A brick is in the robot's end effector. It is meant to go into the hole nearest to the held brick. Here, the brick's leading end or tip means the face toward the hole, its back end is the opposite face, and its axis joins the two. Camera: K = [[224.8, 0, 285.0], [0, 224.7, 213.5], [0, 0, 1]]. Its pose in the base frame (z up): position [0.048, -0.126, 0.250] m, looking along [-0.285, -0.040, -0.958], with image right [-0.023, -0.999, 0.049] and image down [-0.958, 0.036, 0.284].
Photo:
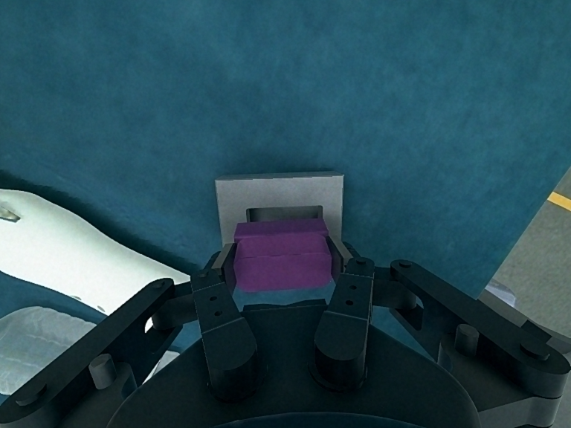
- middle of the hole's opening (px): (285, 225)
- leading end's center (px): (281, 238)
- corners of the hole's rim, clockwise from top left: (245, 208), (323, 205), (322, 241), (248, 245)
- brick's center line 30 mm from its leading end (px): (283, 264)
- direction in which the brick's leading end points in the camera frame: [-0.06, -0.48, 0.87]
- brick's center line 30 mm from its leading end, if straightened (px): (282, 256)
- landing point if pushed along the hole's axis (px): (280, 225)

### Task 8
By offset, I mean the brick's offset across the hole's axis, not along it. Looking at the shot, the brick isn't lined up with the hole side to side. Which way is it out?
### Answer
Left

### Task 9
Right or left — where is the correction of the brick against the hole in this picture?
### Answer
Right

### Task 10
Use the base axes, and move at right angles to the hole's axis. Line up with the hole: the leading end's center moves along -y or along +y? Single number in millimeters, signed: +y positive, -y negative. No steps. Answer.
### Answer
-4.4

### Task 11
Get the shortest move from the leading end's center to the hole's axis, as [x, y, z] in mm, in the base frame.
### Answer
[-0.4, -4.4, 0.0]

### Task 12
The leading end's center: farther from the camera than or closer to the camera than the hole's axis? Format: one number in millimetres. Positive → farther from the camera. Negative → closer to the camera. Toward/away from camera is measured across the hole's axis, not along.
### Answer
-0.8

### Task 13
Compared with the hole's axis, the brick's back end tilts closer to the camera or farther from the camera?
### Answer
farther

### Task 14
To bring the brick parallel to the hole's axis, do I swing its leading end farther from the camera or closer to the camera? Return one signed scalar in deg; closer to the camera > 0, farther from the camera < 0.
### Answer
-12

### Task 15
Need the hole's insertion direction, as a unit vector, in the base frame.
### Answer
[0.00, 0.00, -1.00]

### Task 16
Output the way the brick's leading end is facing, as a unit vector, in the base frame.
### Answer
[0.21, 0.01, -0.98]
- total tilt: 12°
